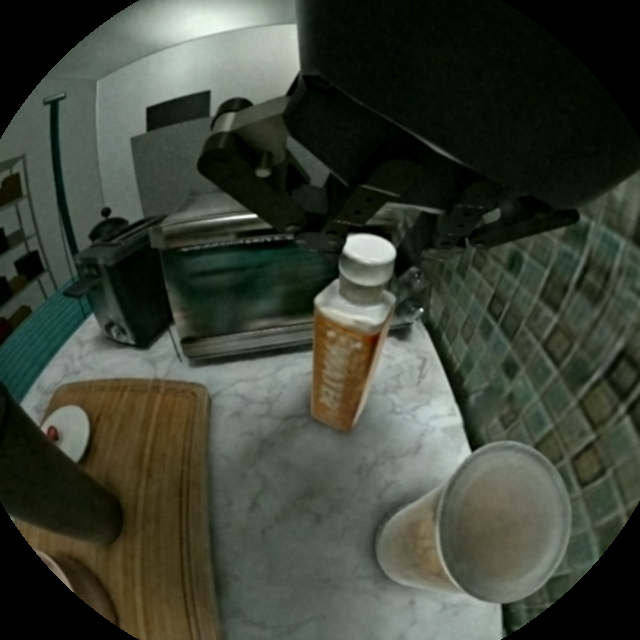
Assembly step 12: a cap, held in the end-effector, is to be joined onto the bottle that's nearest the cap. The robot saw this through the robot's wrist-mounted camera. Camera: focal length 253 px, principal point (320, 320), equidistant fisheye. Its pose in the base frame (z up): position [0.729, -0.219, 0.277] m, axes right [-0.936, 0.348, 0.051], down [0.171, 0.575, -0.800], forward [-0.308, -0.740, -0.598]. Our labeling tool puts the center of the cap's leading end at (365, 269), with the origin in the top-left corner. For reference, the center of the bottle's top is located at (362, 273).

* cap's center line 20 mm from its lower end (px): (369, 247)
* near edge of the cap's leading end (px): (363, 286)
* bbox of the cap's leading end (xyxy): [338, 254, 391, 286]
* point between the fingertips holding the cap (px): (365, 261)
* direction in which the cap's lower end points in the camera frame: [-0.02, 0.67, 0.74]
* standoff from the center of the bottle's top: 5.1 mm
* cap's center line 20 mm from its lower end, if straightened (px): (369, 245)
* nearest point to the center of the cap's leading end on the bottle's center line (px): (363, 268)
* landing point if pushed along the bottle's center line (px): (364, 275)
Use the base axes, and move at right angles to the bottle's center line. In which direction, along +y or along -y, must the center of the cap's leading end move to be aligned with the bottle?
-y
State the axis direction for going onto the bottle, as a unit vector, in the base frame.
[0.00, 0.00, -1.00]
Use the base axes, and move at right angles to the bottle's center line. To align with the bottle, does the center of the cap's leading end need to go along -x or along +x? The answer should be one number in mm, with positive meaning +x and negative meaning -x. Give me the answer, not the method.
0.3
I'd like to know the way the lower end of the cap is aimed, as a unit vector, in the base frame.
[-0.10, -0.17, -0.98]
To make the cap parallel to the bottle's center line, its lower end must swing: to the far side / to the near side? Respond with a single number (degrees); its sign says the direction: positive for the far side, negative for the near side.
-11
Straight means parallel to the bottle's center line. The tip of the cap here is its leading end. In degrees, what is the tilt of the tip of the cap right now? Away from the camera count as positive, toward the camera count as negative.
+11°
